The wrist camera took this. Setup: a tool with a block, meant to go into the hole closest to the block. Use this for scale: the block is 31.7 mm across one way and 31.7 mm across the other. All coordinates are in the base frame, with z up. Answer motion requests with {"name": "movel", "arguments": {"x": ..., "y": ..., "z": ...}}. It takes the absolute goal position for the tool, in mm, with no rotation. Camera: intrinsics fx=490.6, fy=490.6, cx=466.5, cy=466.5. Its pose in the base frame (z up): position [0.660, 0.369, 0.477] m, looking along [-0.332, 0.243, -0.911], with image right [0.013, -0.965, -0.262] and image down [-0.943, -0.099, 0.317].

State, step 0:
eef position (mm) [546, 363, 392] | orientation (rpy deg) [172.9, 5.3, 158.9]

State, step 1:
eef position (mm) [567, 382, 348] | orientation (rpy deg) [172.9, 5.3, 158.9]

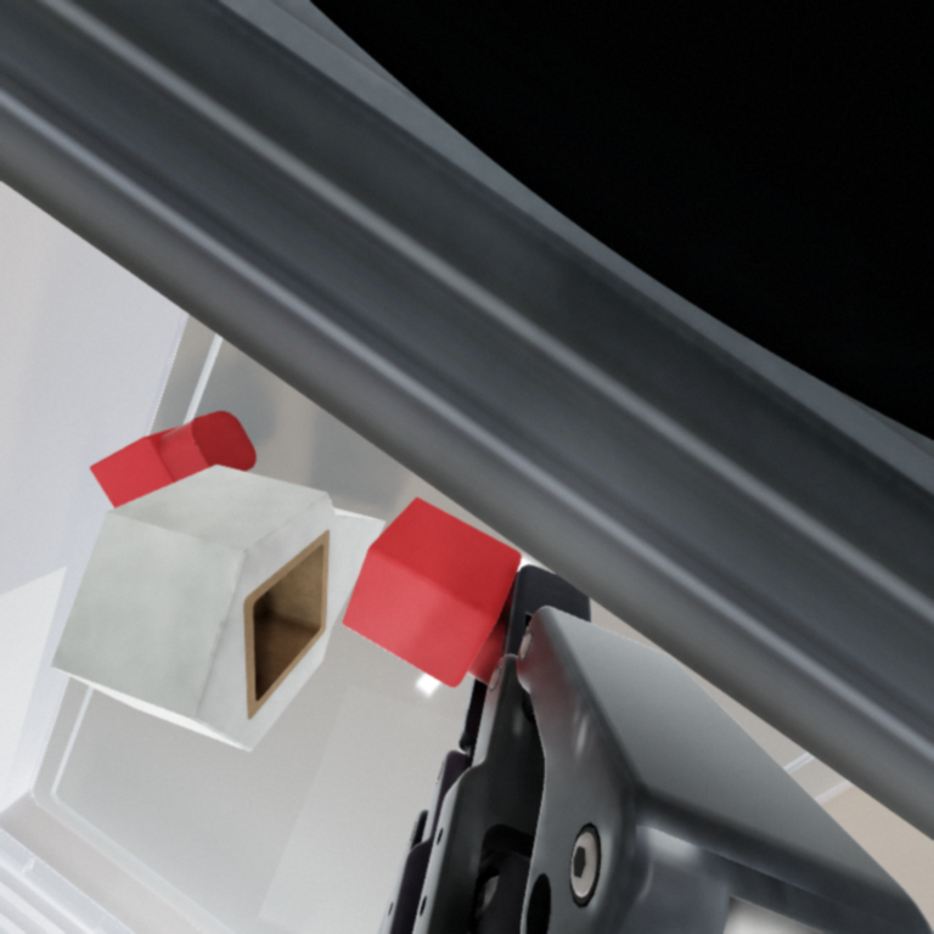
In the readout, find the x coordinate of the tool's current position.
567 mm
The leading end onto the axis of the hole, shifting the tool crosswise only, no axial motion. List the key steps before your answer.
Now at [567, 382, 348]
Move by [-23, 3, 10]
x: 567 - 23 = 544
y: 382 + 3 = 385
z: 348 + 10 = 358
Final answer: {"name": "movel", "arguments": {"x": 544, "y": 385, "z": 358}}
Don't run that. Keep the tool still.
{"name": "movel", "arguments": {"x": 567, "y": 382, "z": 348}}
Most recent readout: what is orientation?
[172.9, 5.3, 158.9]
